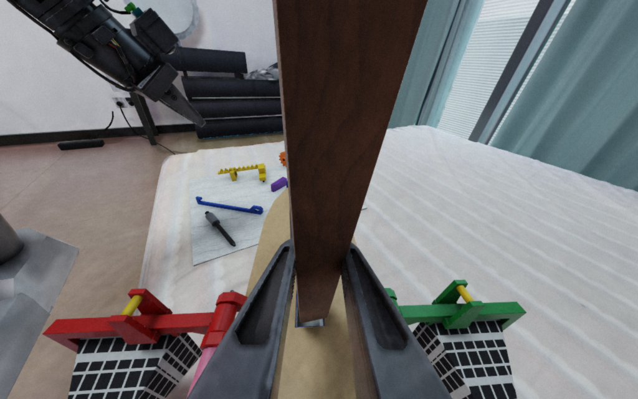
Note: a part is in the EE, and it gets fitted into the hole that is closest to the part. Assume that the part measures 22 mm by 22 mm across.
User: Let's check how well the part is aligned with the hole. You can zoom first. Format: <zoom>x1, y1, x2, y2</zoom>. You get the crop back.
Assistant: <zoom>230, 250, 370, 390</zoom>
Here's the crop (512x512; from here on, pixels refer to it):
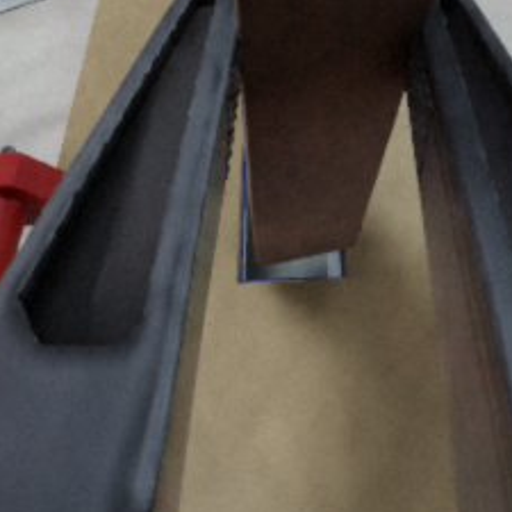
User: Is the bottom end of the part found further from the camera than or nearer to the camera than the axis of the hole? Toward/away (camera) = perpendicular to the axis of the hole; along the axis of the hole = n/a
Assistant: nearer
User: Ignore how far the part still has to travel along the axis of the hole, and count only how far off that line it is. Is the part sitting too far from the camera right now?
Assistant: No
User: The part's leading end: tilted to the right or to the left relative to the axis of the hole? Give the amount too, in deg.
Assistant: 0.0°
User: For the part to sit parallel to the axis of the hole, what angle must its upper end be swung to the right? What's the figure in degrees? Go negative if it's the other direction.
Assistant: 0.0
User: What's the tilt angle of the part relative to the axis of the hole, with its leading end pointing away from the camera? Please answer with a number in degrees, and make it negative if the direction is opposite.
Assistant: 11.2
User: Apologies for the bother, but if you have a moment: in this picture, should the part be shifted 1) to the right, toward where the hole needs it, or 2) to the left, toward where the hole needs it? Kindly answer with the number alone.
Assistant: 2
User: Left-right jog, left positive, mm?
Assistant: 2 mm
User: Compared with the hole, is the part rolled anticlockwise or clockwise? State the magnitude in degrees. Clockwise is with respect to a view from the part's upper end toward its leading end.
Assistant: anticlockwise, 8.4°
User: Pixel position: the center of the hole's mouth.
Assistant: [291, 207]
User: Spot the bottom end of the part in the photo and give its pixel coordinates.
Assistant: [298, 205]
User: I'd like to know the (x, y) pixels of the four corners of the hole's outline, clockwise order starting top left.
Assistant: [242, 147], [336, 144], [347, 277], [238, 282]
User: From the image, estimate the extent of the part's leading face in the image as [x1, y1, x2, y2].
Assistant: [245, 147, 353, 268]
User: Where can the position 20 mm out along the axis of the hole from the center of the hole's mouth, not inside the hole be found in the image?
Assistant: [294, 163]
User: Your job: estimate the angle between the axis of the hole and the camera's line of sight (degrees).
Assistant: 26.3°
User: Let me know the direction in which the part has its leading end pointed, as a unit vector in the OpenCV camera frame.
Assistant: [-0.05, 0.69, 0.72]
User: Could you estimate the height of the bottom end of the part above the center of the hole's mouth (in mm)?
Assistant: 8 mm
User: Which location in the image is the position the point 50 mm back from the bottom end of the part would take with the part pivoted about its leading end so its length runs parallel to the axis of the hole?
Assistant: [308, 72]
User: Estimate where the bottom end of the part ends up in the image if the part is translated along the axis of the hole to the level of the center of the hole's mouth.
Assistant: [296, 222]
